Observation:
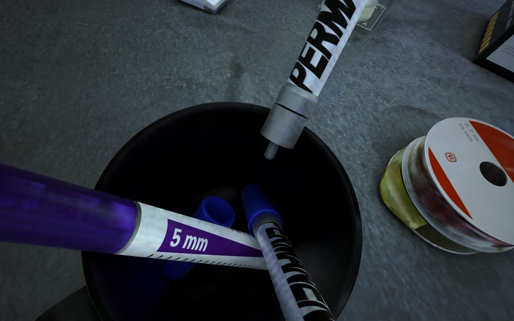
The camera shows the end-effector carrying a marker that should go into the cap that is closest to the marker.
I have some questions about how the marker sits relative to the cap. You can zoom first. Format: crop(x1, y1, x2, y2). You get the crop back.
crop(130, 30, 390, 290)
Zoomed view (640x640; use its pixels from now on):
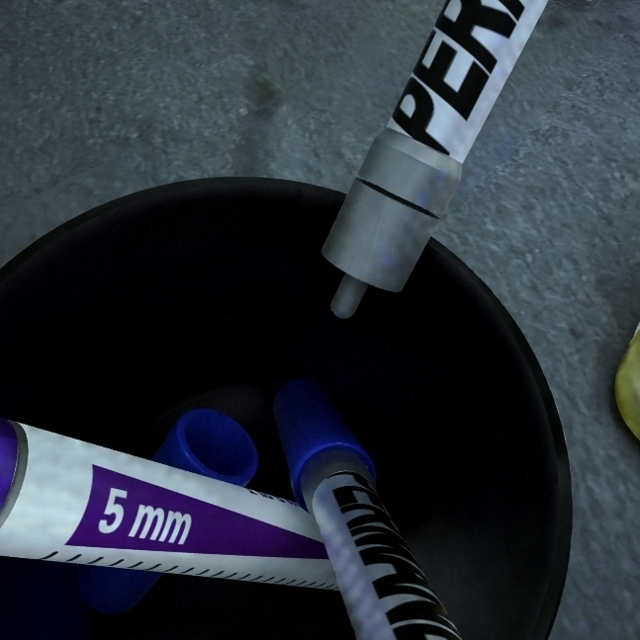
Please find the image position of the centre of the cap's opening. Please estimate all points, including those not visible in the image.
(219, 443)
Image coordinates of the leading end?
(338, 316)
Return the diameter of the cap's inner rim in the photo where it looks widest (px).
79
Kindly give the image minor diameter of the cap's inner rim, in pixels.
51
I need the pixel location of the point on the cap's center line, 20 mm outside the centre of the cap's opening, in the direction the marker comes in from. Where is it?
(280, 367)
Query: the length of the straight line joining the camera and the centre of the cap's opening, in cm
10.7 cm
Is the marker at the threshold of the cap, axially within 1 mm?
no
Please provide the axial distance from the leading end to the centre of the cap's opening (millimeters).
35.5
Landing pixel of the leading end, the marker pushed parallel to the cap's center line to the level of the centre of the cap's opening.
(216, 464)
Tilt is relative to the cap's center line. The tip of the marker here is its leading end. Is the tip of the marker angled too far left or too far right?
Too far right
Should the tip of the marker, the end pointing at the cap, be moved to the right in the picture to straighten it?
No
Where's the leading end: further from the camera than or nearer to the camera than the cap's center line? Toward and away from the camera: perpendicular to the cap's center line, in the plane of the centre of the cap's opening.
nearer
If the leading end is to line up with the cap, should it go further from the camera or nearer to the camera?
further
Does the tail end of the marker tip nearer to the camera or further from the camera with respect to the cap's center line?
further
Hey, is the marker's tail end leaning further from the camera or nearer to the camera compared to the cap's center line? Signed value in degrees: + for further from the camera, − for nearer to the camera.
4.6
